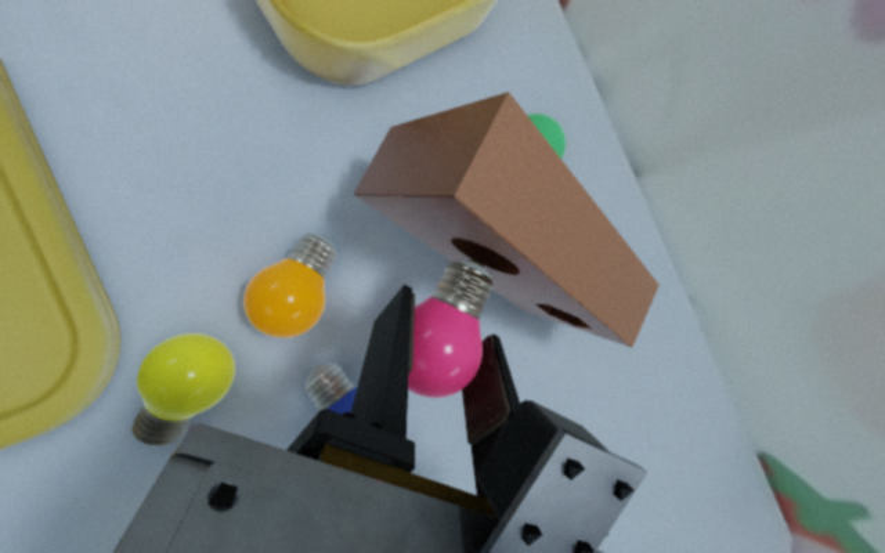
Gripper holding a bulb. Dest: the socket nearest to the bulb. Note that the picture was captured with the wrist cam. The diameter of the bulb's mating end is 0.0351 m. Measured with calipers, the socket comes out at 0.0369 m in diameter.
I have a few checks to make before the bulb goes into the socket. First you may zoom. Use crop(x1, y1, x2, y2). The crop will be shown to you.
crop(380, 160, 610, 390)
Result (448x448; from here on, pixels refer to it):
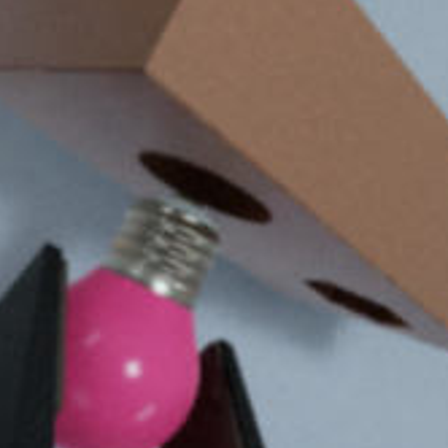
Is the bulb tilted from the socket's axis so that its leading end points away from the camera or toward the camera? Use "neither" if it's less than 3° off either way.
neither
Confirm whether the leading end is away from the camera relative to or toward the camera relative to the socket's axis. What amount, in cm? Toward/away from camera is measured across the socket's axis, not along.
Hard to tell from this view: somewhere between 0.50 cm toward and 0.80 cm away. A closer look or another angle would help.
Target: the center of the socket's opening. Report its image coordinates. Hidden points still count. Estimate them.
[203, 188]
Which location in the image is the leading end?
[189, 197]
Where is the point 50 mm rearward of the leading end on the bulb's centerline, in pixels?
[99, 384]
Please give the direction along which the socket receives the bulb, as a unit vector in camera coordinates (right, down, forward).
[0.45, -0.88, 0.12]
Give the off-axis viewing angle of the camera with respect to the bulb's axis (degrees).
79°
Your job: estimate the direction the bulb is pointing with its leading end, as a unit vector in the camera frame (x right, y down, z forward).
[0.44, -0.89, 0.11]
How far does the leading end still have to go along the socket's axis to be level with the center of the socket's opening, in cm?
0.42 cm
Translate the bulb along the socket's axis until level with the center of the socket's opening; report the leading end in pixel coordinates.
[197, 182]
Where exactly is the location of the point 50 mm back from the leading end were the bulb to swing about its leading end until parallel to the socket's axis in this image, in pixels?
[96, 383]
